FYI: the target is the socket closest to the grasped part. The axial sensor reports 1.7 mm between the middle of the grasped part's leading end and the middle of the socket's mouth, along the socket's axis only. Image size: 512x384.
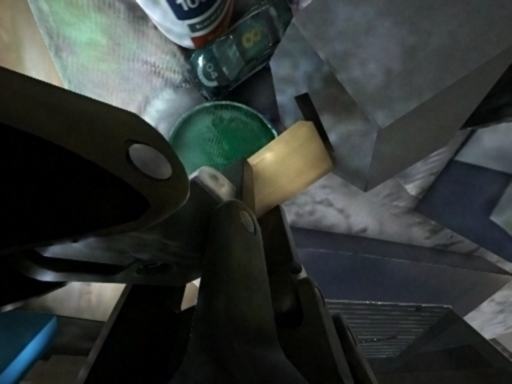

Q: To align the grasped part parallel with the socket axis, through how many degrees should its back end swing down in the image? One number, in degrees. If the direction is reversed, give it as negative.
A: -1
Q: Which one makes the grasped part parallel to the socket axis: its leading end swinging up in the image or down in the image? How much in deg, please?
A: down, 1°
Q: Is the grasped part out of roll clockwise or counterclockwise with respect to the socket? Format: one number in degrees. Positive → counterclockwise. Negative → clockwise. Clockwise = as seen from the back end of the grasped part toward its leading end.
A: -1
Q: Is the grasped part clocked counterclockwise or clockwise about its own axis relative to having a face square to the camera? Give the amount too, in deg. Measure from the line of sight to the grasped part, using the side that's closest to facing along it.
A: clockwise, 24°
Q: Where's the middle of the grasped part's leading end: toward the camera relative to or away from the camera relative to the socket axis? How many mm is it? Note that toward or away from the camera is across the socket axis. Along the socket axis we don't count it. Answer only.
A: away, 5 mm
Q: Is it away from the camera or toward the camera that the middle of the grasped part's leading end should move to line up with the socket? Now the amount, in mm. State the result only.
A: toward, 5 mm
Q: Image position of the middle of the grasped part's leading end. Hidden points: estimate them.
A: (317, 144)
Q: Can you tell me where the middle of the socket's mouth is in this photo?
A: (313, 124)
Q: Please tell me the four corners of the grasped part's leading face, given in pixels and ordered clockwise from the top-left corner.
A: (299, 119), (312, 120), (336, 169), (321, 160)
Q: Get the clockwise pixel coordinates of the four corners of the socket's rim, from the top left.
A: (293, 97), (307, 91), (335, 152), (318, 146)
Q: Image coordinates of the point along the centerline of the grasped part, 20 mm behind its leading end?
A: (282, 168)
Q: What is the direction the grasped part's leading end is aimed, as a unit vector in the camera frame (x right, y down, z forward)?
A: [0.81, -0.56, -0.17]
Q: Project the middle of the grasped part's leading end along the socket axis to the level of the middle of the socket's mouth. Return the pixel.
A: (320, 141)
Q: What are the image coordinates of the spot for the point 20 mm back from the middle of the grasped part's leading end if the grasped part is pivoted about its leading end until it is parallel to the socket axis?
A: (282, 168)
